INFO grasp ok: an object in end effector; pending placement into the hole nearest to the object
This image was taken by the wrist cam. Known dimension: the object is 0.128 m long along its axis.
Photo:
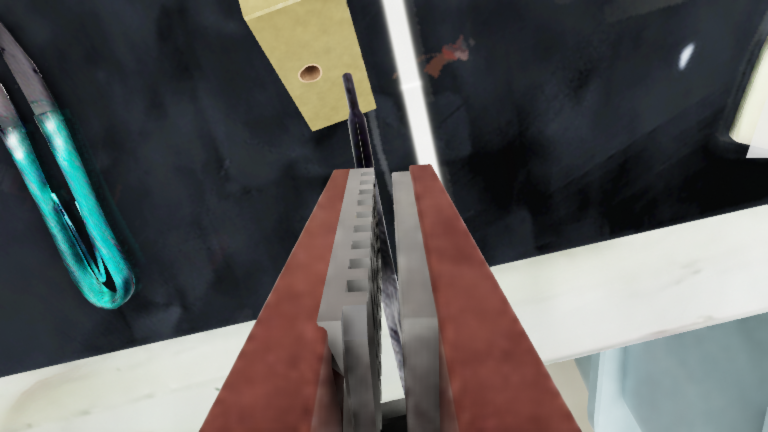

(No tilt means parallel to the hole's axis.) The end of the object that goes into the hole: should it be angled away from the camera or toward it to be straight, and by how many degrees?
Away from the camera, 6.1°
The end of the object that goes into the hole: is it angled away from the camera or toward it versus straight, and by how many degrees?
Toward the camera, 6.1°
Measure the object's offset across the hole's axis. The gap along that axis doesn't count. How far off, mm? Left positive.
-7 mm
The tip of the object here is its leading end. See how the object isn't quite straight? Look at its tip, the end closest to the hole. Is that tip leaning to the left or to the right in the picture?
Right
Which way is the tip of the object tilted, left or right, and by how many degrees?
Right, 5.9 degrees
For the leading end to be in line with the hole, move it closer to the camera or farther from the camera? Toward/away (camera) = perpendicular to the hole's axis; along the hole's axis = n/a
farther
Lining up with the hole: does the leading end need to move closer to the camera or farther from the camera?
farther
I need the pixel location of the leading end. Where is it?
[346, 75]
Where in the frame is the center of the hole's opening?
[310, 73]
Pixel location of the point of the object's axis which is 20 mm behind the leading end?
[367, 166]
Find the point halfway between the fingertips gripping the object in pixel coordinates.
[385, 219]
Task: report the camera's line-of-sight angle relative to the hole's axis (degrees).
50.9
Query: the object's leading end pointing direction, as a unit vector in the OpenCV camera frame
[-0.22, -0.95, 0.22]
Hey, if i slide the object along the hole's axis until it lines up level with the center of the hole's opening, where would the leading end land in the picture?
[329, 25]
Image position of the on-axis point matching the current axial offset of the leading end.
[325, 119]
